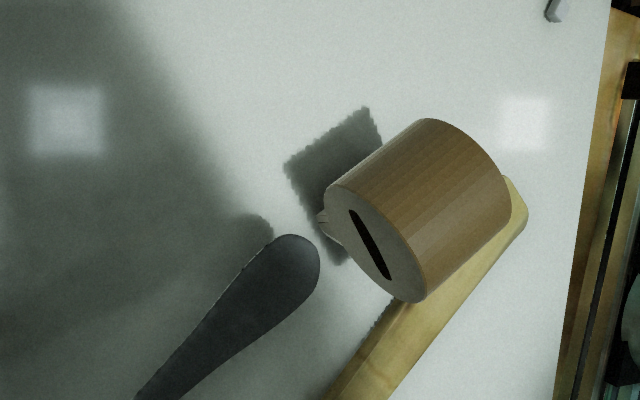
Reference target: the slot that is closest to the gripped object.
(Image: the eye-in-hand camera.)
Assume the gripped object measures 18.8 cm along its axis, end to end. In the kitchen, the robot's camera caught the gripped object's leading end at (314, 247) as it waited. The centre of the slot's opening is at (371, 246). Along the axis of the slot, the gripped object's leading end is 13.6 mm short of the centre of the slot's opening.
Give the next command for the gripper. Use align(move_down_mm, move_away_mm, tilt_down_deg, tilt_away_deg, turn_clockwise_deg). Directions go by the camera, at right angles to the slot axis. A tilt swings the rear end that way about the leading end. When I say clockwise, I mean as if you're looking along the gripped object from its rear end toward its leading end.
align(10.4, -1.9, -4, 6, 0)

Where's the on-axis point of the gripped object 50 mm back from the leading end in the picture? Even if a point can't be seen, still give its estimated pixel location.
(185, 367)

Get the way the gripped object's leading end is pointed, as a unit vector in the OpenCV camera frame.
[0.67, -0.60, 0.44]

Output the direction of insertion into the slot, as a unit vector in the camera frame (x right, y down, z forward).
[0.75, -0.57, 0.33]

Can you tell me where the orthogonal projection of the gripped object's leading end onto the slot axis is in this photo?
(338, 273)

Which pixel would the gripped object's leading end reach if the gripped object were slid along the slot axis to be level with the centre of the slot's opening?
(347, 221)
